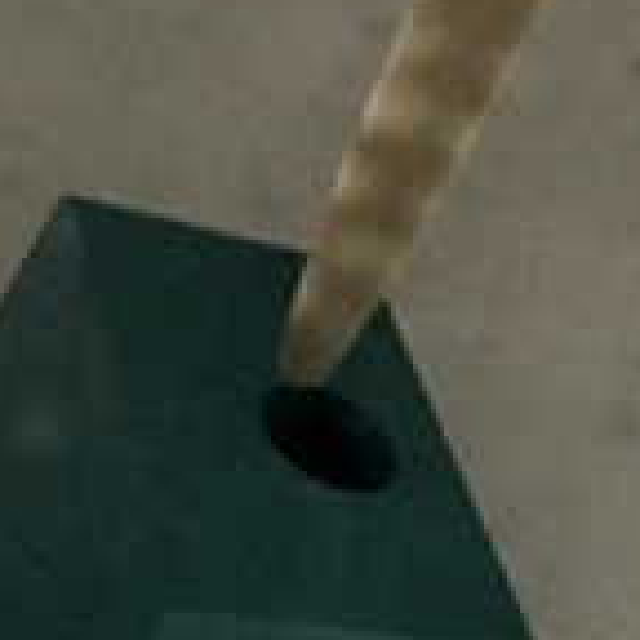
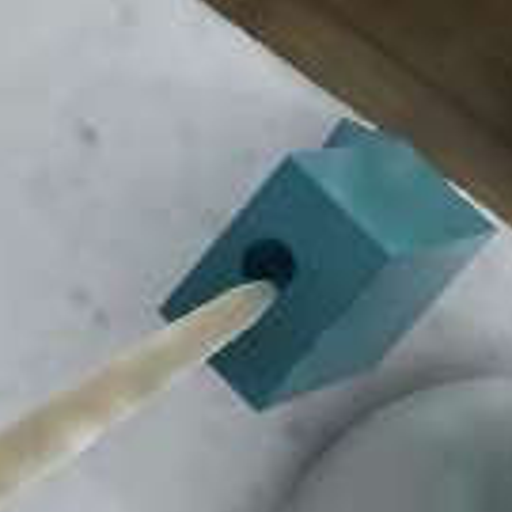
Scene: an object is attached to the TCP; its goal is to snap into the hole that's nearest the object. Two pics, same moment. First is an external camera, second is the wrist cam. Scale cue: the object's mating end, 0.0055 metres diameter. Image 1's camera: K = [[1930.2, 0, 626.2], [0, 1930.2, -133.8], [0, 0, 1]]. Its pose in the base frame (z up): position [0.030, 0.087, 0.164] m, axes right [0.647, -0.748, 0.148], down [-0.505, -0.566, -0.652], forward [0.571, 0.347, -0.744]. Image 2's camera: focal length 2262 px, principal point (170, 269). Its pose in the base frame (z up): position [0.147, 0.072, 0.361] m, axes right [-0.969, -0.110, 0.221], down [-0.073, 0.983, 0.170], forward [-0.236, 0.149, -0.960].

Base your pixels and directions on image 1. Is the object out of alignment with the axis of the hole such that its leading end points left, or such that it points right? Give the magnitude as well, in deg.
right, 5°
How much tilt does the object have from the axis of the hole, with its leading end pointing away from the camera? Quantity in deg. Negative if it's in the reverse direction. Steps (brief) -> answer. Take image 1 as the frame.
Leading end at (297, 375)
10 mm back along its center line: (369, 226)
If it were straight, that would be at (393, 221)
The difference has a component of 14.0 px closer to the camera
At about 9.13 px/mm, that's 14.0 / 9.13 = 1.5 mm
Its back end leans asin(1.5 / 10) = 9° that way, so its leading end points farther from the camera
Answer: 9
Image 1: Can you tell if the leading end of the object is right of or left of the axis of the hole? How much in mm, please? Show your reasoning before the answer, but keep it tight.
Leading end at (297, 375), hole at (329, 436)
Gap along the axis ≈ 2.1 mm
Pushed straight in, it lands at (278, 405)
Its miss has a component of 59.0 px left
Scale that way ≈ 19.51 px/mm
Offset = 59.0 / 19.51 = 3.0 mm
Answer: left, 3.0 mm
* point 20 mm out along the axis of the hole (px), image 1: (525, 127)
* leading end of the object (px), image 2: (267, 289)
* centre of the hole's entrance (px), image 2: (267, 266)
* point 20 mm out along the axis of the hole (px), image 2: (207, 280)
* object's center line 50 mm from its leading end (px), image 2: (168, 355)
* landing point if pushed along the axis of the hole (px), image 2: (273, 288)
